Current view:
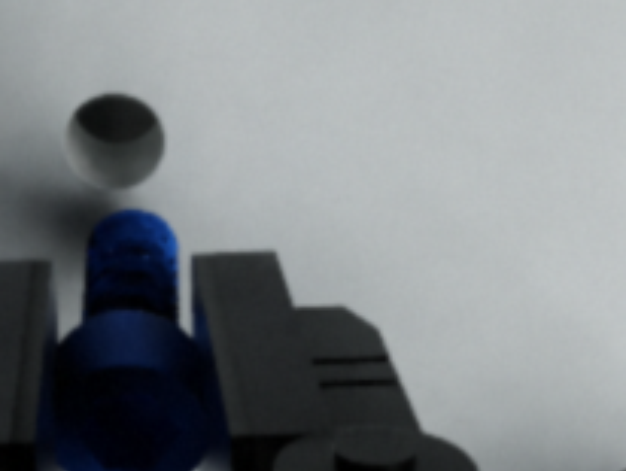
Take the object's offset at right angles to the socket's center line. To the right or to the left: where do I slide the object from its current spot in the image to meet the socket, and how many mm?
To the left, 2.2 mm
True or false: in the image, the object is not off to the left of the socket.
True
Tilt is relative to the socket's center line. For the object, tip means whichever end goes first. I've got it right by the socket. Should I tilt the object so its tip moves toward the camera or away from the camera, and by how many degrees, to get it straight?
Tip away from the camera, 9.7°
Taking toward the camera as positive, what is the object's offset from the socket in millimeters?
-8.7 mm
